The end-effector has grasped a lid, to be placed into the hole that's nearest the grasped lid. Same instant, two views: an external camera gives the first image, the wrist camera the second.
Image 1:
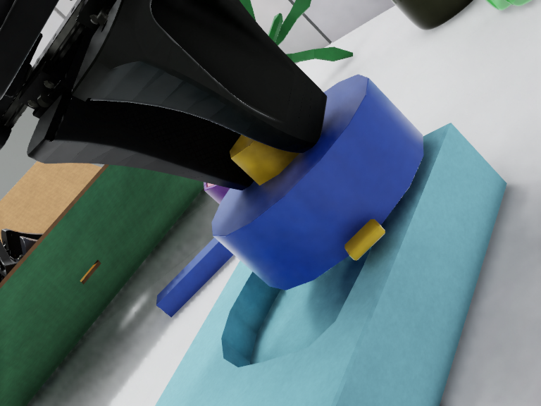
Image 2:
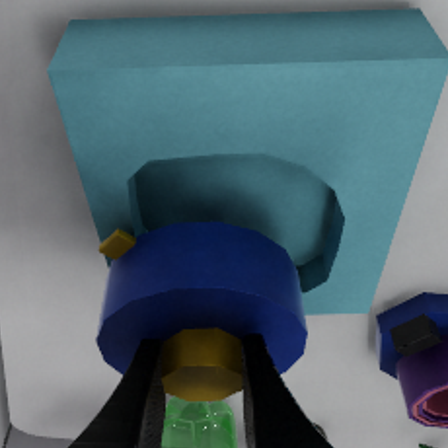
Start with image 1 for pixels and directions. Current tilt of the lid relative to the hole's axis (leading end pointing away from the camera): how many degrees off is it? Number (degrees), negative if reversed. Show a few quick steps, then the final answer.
Leading end at [340, 206]
20 mm back along its center line: [299, 166]
If it were straight, that would be at [299, 167]
The difference has a component of 0.4 px farther from the camera
At about 0.85 px/mm, that's 0.4 / 0.85 = 0.5 mm
Its back end leans asin(0.5 / 20) = 1° that way, so its leading end points closer to the camera
So: -1
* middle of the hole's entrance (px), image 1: [297, 274]
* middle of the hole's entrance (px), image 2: [238, 236]
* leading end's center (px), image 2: [203, 285]
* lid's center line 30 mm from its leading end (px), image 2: [202, 358]
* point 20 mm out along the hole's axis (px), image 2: [240, 282]
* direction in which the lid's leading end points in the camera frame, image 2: [-0.02, -0.74, 0.67]
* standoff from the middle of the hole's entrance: 3.5 mm
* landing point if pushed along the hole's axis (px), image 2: [203, 278]
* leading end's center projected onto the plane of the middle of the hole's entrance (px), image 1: [347, 213]
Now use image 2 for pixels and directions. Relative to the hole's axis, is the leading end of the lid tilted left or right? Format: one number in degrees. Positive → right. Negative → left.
-1
